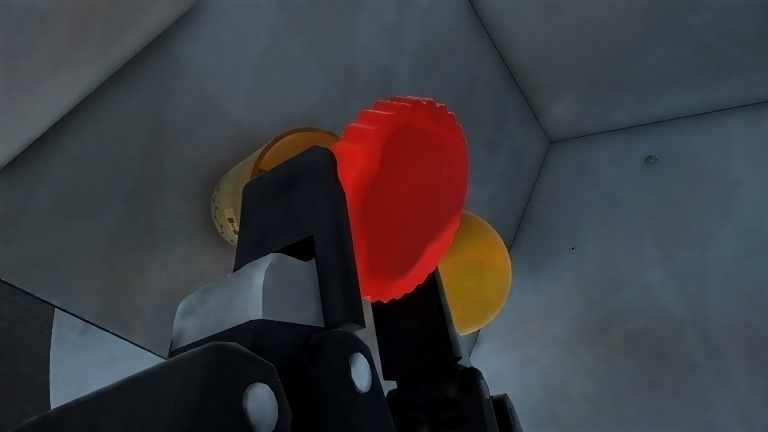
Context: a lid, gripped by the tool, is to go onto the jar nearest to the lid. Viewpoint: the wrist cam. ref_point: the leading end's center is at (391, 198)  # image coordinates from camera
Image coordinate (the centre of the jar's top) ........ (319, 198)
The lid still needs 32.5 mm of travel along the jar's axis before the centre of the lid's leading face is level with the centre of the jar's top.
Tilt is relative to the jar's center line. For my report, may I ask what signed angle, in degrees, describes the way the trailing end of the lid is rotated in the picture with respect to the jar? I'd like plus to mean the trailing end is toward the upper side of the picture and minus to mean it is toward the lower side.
-19°
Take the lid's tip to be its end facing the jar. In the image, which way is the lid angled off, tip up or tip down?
Tip up
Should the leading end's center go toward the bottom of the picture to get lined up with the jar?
no
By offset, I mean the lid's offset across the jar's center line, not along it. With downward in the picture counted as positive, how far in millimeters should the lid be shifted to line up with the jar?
-2.6 mm
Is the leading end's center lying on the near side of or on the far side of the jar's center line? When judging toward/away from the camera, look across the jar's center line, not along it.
far side
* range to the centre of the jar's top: 12.2 cm
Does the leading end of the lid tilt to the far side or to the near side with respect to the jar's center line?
near side
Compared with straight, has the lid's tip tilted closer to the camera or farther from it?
Closer to the camera.
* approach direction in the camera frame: [-0.64, 0.04, 0.77]
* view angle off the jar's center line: 31 deg
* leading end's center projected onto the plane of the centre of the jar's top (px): (324, 206)
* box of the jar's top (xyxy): [248, 127, 374, 269]
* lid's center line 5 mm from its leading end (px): (406, 203)
